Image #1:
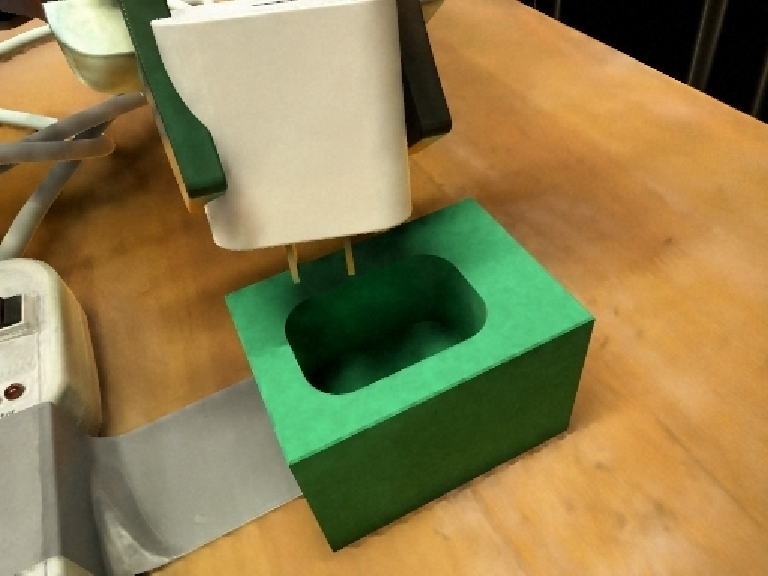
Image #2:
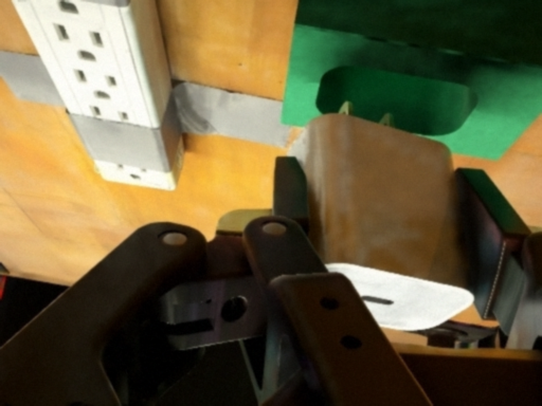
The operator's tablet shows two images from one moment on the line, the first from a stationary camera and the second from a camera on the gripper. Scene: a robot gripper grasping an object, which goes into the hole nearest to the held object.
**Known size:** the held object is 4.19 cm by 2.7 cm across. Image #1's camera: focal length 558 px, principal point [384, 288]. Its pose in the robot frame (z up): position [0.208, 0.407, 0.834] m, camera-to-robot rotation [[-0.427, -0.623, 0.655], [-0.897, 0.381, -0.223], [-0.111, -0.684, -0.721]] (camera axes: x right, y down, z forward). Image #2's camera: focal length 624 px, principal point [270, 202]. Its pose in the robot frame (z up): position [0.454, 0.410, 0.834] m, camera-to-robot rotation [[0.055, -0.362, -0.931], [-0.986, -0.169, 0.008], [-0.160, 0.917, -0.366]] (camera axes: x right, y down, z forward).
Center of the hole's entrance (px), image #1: [384, 317]
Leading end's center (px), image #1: [324, 275]
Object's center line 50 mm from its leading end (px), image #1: [283, 48]
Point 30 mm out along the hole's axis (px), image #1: [368, 221]
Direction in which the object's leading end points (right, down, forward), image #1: [0.09, 0.83, 0.54]
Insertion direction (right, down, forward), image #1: [0.11, 0.68, 0.72]
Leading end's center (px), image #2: [365, 111]
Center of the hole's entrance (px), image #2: [393, 103]
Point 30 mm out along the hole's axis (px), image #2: [384, 193]
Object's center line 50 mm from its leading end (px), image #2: [375, 270]
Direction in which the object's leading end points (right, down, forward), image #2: [0.03, -0.84, 0.55]
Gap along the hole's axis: 10.6 mm
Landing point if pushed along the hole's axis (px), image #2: [369, 79]
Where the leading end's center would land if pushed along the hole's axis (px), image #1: [332, 305]
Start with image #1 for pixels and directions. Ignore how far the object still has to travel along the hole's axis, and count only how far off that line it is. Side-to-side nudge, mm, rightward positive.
11.8 mm
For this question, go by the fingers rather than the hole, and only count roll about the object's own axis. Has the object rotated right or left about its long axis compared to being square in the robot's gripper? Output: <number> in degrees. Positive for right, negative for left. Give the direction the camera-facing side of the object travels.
-18
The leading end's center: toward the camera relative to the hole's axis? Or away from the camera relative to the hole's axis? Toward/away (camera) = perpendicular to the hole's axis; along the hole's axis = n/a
Away
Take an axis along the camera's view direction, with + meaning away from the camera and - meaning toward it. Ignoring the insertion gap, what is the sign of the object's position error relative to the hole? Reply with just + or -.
+
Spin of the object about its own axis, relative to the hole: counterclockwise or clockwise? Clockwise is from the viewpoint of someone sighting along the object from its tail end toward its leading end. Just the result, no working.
Clockwise
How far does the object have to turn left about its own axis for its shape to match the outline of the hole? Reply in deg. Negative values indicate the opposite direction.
-17
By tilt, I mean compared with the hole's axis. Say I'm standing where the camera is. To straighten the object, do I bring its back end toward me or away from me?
Toward
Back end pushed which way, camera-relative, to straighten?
Toward the camera.
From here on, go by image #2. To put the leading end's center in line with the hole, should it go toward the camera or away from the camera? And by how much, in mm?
Away, 11.6 mm
